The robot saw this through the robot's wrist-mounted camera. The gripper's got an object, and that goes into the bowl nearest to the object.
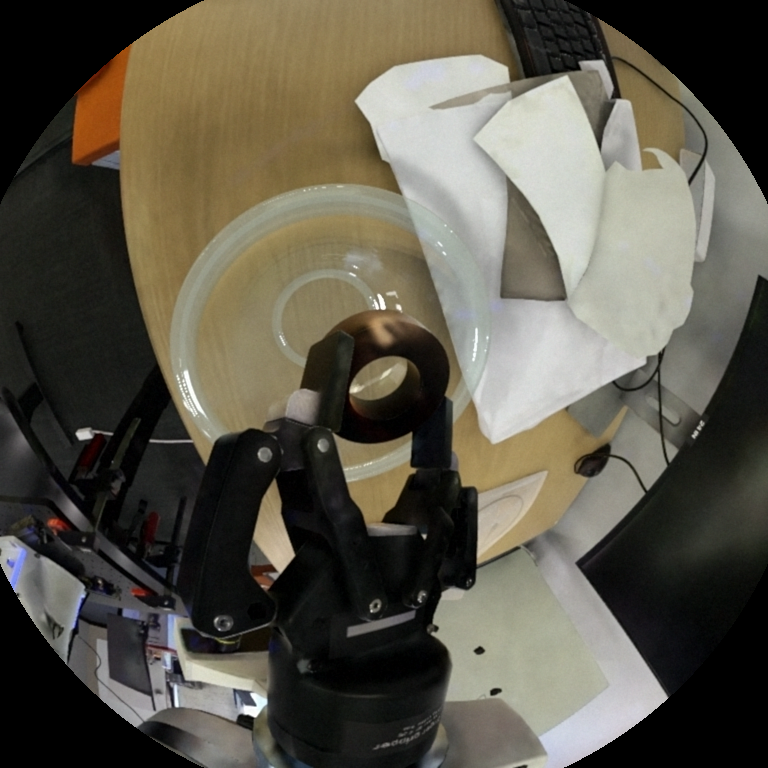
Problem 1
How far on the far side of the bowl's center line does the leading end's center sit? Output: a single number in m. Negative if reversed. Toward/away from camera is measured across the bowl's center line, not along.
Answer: +0.005

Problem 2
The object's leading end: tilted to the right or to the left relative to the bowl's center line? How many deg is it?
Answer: 1° left

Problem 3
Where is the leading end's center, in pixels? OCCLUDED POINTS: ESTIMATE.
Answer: (374, 370)

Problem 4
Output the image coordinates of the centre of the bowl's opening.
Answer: (343, 371)

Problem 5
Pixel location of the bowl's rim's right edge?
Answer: (479, 311)

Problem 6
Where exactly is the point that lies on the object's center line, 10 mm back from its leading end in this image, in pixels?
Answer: (380, 381)

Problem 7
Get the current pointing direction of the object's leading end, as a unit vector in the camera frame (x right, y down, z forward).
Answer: [-0.31, -0.52, 0.80]

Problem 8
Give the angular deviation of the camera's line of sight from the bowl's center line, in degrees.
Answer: 31

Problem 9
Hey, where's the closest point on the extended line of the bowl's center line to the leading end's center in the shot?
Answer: (345, 375)

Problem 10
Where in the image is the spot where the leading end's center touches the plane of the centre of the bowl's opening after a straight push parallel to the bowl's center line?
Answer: (372, 367)
